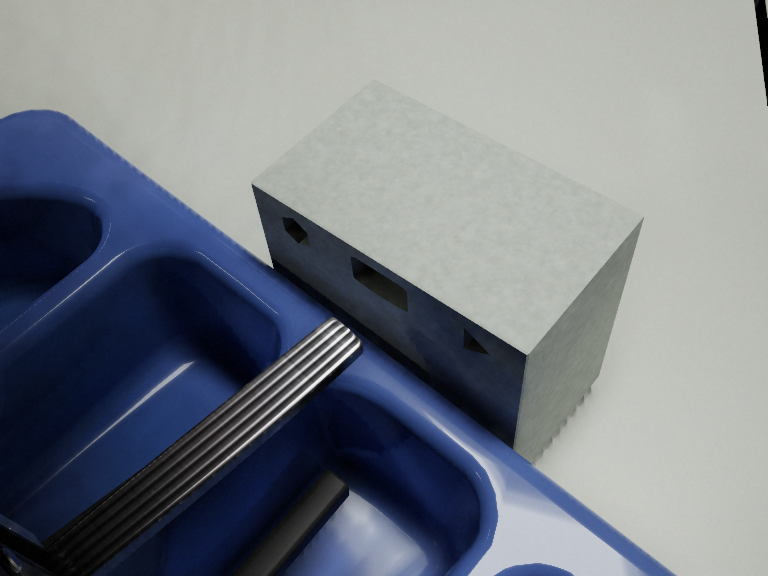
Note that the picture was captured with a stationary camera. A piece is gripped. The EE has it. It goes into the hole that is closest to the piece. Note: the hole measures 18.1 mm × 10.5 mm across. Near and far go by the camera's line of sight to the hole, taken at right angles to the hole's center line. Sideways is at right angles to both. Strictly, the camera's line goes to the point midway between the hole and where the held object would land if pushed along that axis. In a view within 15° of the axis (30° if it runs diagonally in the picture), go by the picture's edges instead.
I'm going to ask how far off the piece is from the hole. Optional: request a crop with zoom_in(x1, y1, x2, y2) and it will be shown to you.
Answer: zoom_in(190, 170, 530, 510)
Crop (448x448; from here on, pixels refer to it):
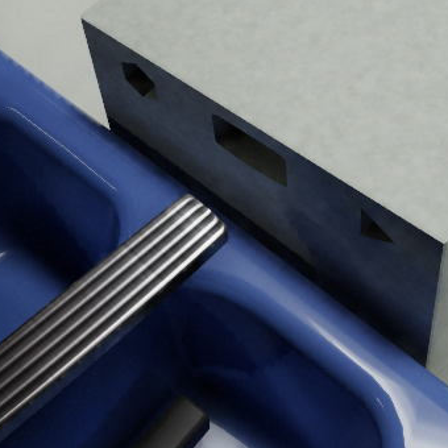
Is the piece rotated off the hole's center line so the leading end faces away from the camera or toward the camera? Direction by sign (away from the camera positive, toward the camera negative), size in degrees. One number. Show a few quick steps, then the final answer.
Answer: Leading end at [209, 214]
30 mm back along its center line: [83, 320]
If it were straight, that would be at [95, 330]
The difference has a component of 3.7 px away from the camera
At about 1.34 px/mm, that's 3.7 / 1.34 = 2.8 mm
Its back end leans asin(2.8 / 30) = 5° that way, so its leading end points toward the camera
Answer: -5
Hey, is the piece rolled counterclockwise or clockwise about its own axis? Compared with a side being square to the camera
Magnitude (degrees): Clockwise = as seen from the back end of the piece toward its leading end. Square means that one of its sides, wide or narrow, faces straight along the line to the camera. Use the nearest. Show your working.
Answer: Across its leading end, its midline runs from [188, 195] to [231, 233]
Square to the camera, that would run from [189, 190] to [230, 239]
So it's rolled about 27° counterclockwise
Answer: 27° counterclockwise
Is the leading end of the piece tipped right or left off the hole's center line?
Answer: right
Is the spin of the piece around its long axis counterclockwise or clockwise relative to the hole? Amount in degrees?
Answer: 1° clockwise
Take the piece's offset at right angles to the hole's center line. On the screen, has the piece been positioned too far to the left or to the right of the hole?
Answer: It has been positioned too far to the right.
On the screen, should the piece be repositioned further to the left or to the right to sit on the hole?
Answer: It should be repositioned further to the left.
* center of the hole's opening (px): [249, 150]
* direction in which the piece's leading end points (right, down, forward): [0.72, -0.60, 0.34]
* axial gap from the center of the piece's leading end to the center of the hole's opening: 15.0 mm
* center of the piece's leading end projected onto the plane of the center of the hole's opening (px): [261, 162]
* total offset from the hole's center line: 3.2 mm
